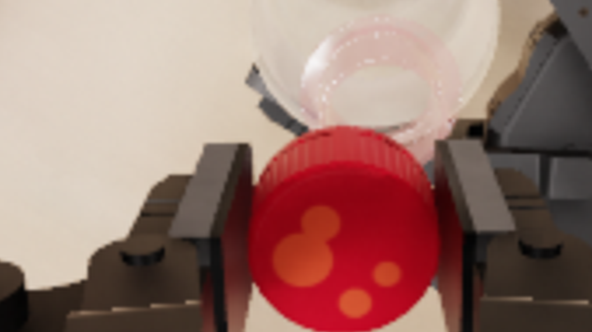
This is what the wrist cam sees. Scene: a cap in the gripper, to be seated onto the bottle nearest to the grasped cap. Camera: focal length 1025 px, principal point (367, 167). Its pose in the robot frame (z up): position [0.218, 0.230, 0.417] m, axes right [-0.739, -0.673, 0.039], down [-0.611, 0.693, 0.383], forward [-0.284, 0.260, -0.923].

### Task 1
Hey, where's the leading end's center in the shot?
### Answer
(343, 210)

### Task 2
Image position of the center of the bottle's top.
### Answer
(383, 120)

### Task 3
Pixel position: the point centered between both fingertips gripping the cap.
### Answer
(344, 215)

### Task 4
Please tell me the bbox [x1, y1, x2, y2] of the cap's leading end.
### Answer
[251, 125, 434, 291]

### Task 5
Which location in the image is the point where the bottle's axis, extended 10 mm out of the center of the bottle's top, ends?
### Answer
(386, 139)

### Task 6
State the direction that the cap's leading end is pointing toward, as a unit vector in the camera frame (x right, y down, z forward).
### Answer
[-0.04, -0.37, 0.93]

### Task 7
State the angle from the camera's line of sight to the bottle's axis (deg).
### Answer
20.1°

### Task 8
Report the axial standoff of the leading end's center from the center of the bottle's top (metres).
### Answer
0.0328 m

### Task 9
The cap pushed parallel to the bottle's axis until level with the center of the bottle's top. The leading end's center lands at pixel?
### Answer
(340, 138)

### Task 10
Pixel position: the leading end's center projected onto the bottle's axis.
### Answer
(394, 190)

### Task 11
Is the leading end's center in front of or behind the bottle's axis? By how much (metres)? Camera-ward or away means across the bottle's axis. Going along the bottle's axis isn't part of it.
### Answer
Behind, 0.0028 m

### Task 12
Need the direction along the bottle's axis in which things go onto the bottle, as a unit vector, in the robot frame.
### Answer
[0.00, 0.00, -1.00]

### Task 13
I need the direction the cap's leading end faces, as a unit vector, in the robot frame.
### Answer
[-0.01, 0.01, -1.00]

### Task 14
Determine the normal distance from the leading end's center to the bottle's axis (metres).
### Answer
0.0089 m
